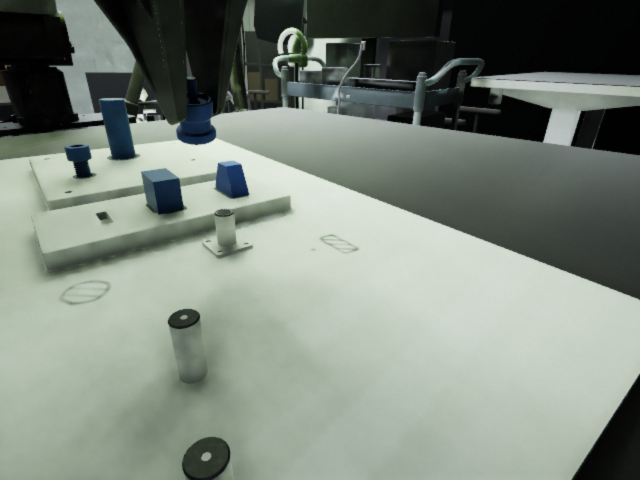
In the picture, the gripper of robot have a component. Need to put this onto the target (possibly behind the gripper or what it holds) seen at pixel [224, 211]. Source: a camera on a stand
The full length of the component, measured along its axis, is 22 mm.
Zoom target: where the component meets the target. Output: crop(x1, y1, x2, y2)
crop(110, 20, 330, 240)
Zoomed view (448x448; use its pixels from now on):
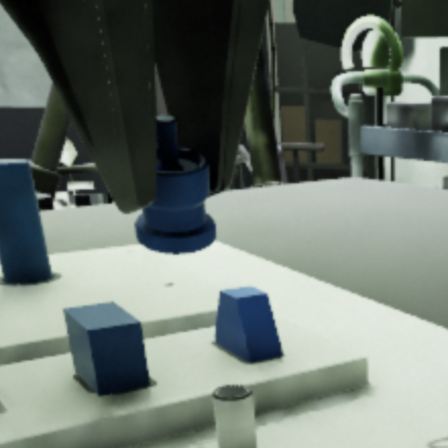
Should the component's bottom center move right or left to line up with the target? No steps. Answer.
right
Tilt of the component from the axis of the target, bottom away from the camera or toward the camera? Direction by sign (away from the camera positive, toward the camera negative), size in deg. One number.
+15.1
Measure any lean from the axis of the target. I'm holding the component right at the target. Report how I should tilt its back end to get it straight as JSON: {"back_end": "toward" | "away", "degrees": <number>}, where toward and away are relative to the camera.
{"back_end": "away", "degrees": 15.1}
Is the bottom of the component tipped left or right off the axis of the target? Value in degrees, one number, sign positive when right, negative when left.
-1.5
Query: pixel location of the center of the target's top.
[232, 390]
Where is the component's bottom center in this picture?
[177, 237]
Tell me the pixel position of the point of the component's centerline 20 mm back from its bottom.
[166, 131]
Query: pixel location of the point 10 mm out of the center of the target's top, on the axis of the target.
[227, 346]
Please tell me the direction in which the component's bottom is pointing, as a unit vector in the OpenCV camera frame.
[-0.12, 0.76, 0.64]
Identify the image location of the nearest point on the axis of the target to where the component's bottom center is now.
[216, 235]
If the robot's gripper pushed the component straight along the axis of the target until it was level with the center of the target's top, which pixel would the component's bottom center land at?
[196, 396]
